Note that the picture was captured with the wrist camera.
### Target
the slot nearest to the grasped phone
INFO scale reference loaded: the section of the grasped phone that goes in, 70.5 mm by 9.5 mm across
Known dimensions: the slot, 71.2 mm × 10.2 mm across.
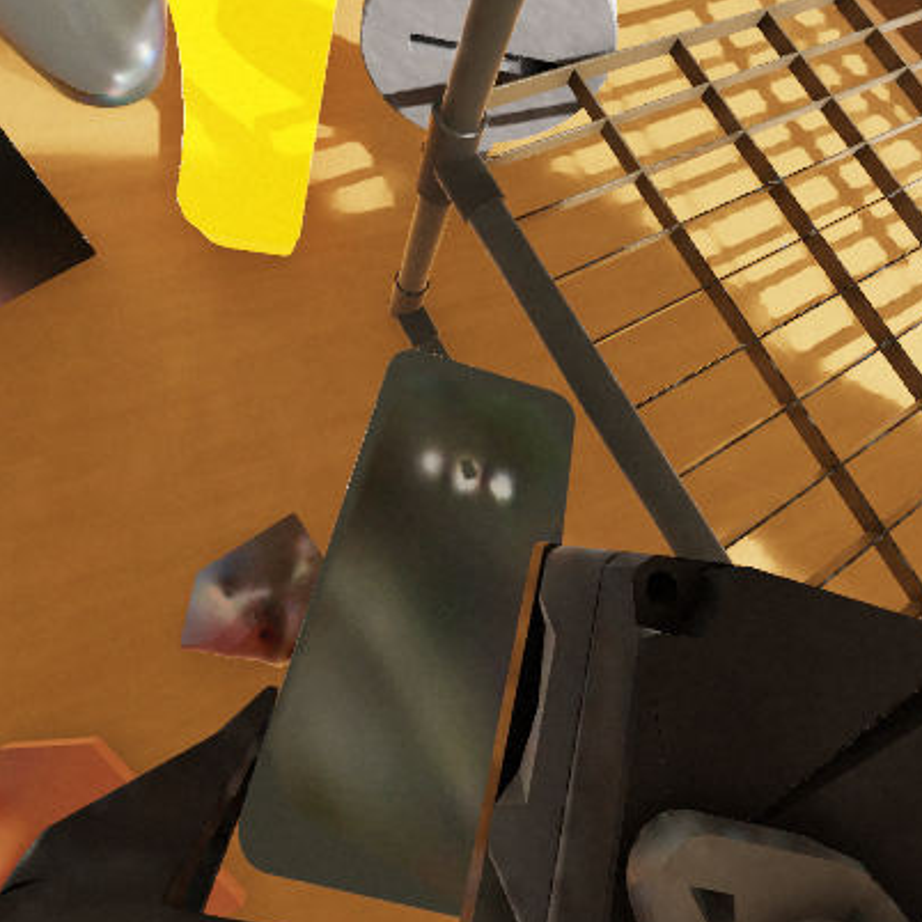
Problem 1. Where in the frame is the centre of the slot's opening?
[487, 58]
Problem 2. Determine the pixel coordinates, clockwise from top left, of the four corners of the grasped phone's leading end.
[409, 344], [567, 393], [557, 405], [405, 357]
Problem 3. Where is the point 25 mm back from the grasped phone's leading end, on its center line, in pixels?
[472, 434]
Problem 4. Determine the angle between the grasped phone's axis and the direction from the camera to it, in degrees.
57
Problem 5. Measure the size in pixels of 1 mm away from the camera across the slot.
1.8
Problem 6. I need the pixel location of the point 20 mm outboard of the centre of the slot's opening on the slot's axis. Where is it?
[486, 93]
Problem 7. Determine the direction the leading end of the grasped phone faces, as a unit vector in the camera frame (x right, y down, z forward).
[0.21, -0.81, 0.55]
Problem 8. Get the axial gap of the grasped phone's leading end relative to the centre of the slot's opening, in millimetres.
150.8
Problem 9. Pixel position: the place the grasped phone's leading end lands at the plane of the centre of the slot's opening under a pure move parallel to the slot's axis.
[494, 58]
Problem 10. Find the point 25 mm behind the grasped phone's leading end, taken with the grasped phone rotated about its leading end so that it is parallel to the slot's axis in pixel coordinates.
[483, 442]
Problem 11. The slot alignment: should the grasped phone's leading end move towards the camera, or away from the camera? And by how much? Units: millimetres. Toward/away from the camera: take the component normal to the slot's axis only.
0.2 mm towards
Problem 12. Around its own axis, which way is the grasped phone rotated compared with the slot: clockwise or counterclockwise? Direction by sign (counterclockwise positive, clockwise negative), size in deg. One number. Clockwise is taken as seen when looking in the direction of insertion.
0
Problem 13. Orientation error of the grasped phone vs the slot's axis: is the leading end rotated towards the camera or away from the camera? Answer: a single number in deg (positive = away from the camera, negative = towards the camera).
15
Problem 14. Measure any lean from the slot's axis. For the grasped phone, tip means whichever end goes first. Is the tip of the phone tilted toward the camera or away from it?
away
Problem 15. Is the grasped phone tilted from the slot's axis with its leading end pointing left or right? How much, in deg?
9° right
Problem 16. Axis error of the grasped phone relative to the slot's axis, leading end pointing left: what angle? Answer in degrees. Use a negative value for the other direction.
-9
